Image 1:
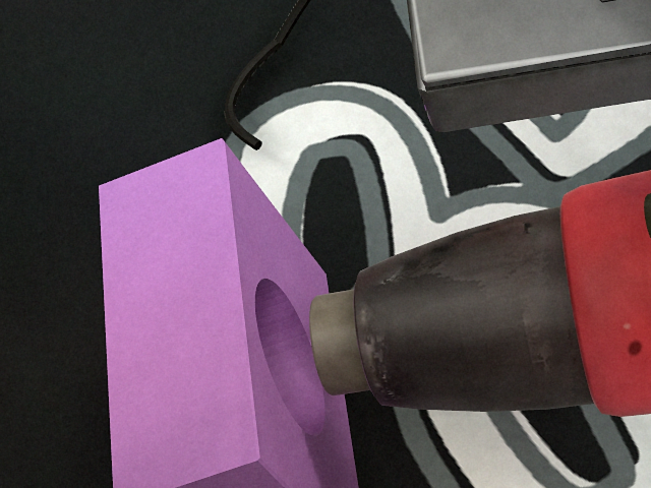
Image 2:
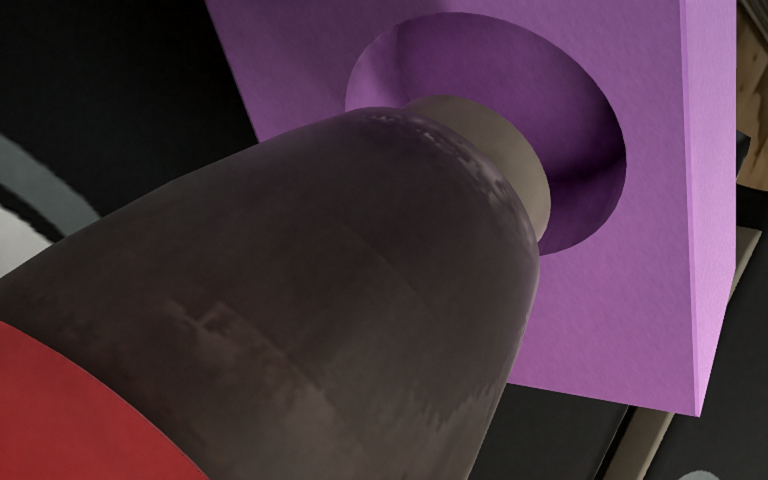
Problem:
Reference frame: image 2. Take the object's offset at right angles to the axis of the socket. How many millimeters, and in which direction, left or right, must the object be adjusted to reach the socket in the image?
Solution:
0.9 mm, left
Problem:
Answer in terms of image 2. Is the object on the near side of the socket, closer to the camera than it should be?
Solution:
Yes
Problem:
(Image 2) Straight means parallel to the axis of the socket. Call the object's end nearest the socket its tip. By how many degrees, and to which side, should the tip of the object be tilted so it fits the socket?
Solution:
10° to the left
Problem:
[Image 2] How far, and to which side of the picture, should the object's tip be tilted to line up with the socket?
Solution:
10° to the left
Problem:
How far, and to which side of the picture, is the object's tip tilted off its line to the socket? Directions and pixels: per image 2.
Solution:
10° to the right
